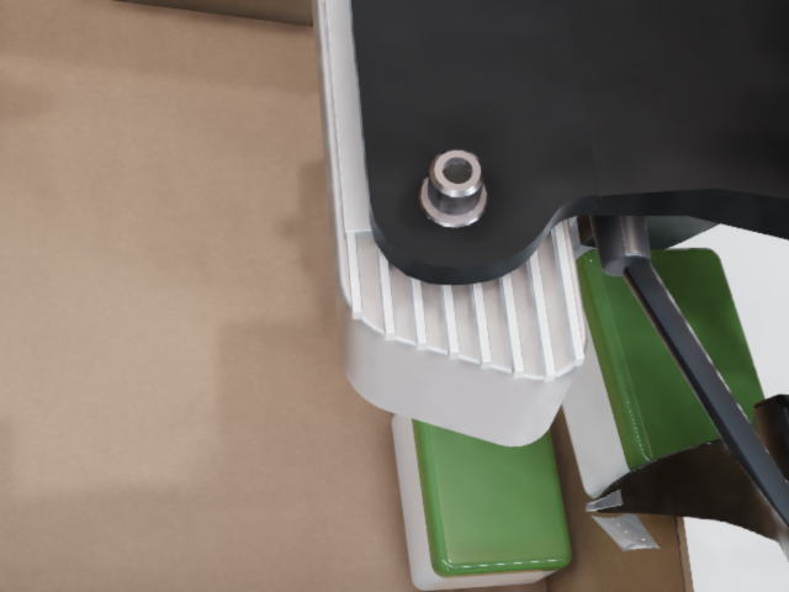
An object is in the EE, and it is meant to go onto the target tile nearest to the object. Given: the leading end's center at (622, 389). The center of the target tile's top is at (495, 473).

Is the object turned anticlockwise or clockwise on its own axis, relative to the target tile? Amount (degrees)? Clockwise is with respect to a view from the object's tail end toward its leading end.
Anticlockwise, 6 degrees

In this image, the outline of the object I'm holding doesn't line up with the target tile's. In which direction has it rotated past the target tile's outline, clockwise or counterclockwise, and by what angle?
Counterclockwise, 6°.

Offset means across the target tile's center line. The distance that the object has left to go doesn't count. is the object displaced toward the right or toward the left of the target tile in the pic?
toward the right

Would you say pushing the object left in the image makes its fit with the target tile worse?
No

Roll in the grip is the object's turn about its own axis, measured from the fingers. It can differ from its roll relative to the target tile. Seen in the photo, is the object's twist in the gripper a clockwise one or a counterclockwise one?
It's a counterclockwise twist.

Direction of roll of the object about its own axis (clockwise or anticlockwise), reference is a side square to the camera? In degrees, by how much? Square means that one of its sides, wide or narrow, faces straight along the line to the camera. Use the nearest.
Clockwise, 21 degrees

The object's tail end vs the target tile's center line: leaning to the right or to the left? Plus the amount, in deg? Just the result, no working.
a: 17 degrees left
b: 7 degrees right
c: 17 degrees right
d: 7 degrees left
b

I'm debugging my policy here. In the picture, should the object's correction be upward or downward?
Downward

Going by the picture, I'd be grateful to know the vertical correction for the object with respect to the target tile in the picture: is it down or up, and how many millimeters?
Down, 5.1 mm
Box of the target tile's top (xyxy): [416, 383, 575, 572]
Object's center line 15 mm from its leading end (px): (665, 363)
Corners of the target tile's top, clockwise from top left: (416, 384), (544, 383), (575, 564), (441, 572)
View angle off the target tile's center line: 28 degrees
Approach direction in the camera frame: [-0.30, 0.40, 0.87]
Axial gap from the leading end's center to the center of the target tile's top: 45.2 mm
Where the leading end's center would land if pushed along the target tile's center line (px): (533, 455)
